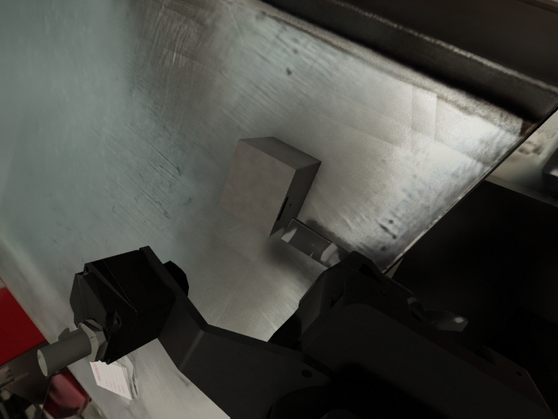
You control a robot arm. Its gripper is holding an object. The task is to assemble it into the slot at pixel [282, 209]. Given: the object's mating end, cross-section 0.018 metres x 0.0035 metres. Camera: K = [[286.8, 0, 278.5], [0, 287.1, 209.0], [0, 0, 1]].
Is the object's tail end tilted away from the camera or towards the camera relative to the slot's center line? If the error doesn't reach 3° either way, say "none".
away
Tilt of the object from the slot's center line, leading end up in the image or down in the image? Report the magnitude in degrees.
up, 1°
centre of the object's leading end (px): (286, 227)
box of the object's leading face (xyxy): [279, 216, 293, 238]
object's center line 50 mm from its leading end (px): (351, 268)
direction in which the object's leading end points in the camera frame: [-0.85, -0.53, 0.05]
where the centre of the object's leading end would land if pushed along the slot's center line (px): (277, 221)
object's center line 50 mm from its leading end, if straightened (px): (354, 269)
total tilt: 15°
